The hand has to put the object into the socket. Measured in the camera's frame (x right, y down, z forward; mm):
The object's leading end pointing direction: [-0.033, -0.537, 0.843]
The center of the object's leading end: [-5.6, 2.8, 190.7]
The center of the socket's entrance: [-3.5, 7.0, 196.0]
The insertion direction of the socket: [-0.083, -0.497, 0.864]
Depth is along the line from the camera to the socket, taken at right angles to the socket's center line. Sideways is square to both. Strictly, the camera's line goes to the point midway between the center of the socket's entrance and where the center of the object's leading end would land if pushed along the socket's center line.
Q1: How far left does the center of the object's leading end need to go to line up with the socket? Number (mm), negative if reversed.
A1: -2
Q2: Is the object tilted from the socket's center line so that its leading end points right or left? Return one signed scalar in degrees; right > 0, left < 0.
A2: 3
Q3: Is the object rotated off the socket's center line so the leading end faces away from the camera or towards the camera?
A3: Towards
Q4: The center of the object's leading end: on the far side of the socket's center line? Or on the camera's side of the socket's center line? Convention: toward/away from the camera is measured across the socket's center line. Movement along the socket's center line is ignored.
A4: Camera's side
